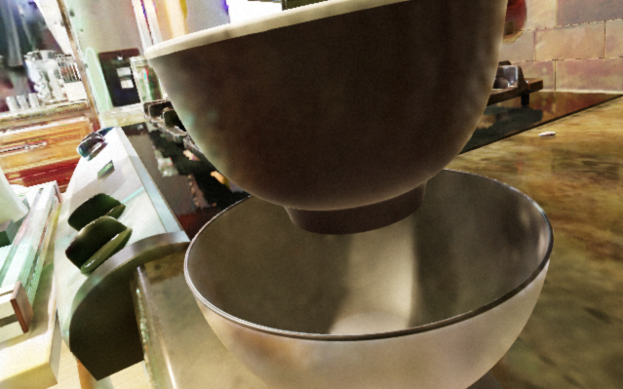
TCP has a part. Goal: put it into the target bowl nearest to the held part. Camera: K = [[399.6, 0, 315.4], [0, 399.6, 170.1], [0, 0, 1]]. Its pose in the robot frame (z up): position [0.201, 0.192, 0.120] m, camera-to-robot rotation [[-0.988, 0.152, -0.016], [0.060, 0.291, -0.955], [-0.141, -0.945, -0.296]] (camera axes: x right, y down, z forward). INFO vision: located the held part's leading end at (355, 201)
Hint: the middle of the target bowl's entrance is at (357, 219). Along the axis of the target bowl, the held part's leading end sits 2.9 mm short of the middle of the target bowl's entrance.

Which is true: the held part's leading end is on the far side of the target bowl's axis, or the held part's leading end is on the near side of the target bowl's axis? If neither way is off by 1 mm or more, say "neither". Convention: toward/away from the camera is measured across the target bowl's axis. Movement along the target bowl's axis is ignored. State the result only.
far side
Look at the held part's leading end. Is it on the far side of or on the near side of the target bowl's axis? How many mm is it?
far side, 9.8 mm
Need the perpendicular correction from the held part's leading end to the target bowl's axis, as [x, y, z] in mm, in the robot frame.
[1.3, 9.7, 0.0]
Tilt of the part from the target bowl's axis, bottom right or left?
right
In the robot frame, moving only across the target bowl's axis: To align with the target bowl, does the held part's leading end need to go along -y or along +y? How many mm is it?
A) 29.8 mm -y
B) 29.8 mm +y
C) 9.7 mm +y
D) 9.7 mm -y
C
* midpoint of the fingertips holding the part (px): (312, 51)
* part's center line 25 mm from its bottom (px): (344, 138)
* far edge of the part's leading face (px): (352, 177)
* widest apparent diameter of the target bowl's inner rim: 361 px
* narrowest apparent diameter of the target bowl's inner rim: 165 px
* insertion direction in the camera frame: [0.14, 0.94, 0.30]
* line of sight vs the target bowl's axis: 65 deg
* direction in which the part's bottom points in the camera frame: [0.19, 0.93, 0.31]
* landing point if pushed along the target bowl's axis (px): (356, 208)
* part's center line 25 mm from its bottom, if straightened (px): (347, 137)
